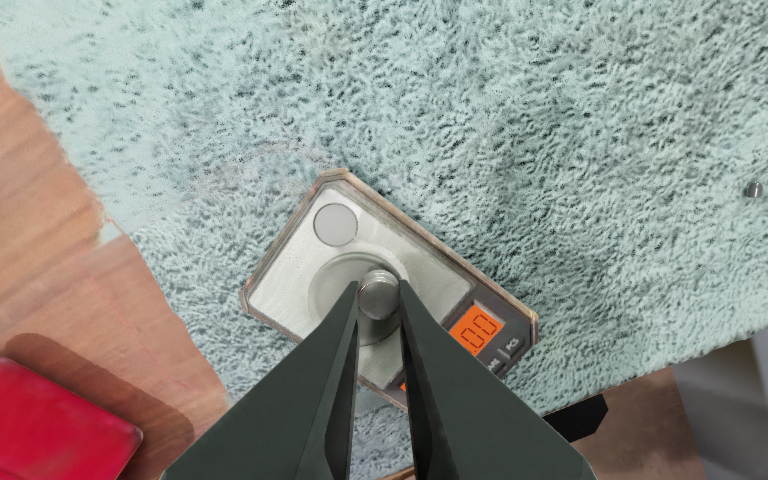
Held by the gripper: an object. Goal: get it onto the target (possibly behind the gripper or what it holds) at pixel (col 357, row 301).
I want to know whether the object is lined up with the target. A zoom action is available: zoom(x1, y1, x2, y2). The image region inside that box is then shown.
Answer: zoom(250, 140, 510, 400)
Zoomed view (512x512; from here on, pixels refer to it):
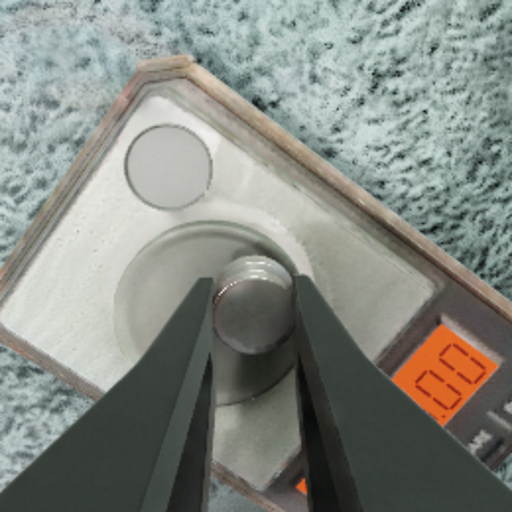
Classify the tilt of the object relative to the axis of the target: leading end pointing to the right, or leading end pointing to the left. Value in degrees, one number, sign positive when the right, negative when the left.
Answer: 0
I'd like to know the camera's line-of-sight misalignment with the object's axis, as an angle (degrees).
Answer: 26 degrees
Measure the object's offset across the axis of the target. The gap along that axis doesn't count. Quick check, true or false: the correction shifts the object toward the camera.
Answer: False
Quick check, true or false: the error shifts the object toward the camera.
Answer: True
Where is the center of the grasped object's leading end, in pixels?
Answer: [254, 291]
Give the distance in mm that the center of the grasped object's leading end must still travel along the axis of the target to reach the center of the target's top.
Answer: 8.9 mm
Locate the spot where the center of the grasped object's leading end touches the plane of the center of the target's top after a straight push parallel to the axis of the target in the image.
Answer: [254, 276]
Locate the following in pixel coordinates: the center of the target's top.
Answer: [211, 318]
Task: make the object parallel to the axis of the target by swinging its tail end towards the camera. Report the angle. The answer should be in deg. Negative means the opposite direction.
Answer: 3
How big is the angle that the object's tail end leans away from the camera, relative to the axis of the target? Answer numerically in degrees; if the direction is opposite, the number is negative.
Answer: 3
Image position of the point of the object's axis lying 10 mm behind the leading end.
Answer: [253, 314]
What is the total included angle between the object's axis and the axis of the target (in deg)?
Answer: 4 degrees
